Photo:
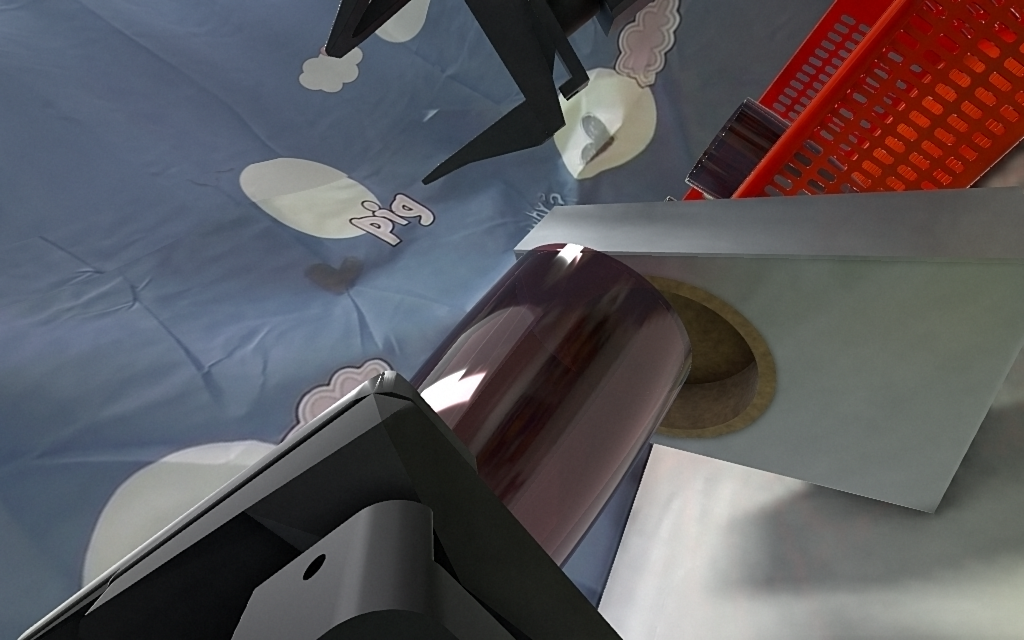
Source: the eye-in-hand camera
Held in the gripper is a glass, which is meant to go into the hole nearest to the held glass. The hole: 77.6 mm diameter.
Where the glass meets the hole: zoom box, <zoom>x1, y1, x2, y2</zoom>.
<zoom>340, 20, 910, 590</zoom>
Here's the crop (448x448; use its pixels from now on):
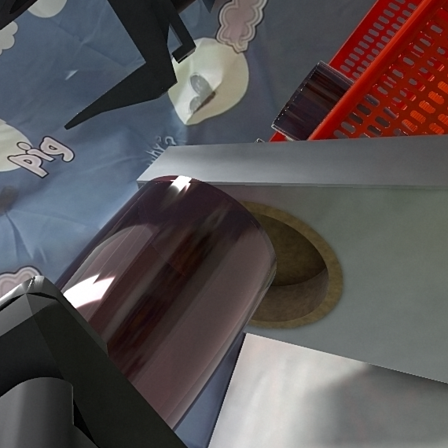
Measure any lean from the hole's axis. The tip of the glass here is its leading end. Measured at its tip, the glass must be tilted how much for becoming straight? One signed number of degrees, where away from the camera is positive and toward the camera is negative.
+8.7°
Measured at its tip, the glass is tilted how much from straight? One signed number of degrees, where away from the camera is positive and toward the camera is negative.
-8.7°
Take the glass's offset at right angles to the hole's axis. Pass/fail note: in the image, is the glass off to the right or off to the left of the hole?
Off to the left
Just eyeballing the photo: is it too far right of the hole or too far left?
It's too far left.
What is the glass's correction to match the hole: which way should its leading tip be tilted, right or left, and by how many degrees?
Left, 6.6 degrees
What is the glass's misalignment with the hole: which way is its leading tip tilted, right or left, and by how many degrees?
Right, 6.6 degrees
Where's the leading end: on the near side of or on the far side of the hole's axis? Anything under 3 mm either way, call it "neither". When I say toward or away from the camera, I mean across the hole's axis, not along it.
Near side
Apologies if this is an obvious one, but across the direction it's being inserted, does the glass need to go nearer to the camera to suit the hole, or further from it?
further
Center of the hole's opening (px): [245, 271]
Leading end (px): [197, 241]
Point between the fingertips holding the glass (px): [76, 364]
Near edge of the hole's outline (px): [276, 219]
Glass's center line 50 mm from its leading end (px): [138, 319]
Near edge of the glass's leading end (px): [215, 186]
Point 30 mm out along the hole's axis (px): [228, 313]
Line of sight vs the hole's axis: 46.1°
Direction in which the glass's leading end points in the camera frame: [0.59, -0.64, 0.49]
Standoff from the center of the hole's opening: 13.2 mm
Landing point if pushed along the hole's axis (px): [207, 225]
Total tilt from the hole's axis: 10.9°
